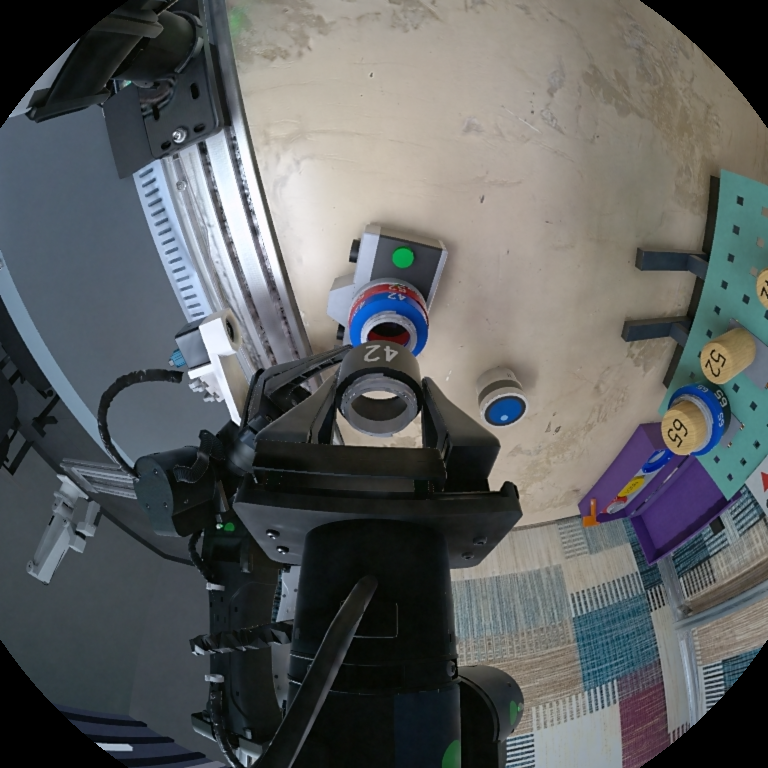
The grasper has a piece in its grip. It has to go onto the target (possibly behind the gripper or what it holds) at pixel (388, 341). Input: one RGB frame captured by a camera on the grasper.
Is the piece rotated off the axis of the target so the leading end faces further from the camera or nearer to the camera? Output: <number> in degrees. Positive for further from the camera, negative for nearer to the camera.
0

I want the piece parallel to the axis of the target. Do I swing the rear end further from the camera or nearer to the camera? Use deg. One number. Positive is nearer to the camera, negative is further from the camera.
0

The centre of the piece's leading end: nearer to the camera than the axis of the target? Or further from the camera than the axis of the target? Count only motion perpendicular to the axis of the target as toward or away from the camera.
nearer

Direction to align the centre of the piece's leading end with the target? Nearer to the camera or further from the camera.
further

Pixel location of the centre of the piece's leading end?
(380, 373)

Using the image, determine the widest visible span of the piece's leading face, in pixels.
79 px

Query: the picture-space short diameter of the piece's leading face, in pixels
62 px

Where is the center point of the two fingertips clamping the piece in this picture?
(379, 385)

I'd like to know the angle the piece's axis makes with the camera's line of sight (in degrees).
38°

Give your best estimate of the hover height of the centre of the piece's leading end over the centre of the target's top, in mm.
41.9 mm

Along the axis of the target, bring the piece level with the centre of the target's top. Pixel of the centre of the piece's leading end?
(381, 337)
